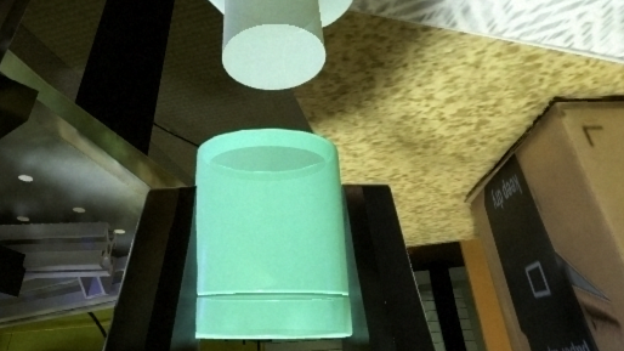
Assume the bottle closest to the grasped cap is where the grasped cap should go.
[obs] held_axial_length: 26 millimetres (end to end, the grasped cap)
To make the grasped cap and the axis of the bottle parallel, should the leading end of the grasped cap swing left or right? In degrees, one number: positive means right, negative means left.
-1
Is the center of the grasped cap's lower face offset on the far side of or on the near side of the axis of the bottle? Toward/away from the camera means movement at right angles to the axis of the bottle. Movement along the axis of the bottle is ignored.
far side
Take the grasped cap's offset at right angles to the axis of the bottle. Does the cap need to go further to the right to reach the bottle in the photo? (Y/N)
Y
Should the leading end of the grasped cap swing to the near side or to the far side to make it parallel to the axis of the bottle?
far side
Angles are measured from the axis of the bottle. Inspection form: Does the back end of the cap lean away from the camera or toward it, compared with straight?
The back end leans 10° away from the camera.
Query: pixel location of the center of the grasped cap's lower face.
(267, 152)
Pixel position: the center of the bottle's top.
(273, 59)
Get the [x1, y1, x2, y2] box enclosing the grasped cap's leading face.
[197, 127, 337, 171]
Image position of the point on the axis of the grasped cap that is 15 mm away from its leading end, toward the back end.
(268, 252)
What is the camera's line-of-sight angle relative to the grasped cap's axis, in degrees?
72
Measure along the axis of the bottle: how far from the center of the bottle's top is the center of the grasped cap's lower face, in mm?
14 mm
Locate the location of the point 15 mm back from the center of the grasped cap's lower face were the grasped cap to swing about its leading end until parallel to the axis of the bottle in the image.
(270, 248)
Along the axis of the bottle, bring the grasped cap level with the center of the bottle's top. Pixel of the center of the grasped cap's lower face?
(265, 83)
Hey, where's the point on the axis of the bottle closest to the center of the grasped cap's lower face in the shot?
(276, 131)
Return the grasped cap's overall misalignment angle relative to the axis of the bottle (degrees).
10
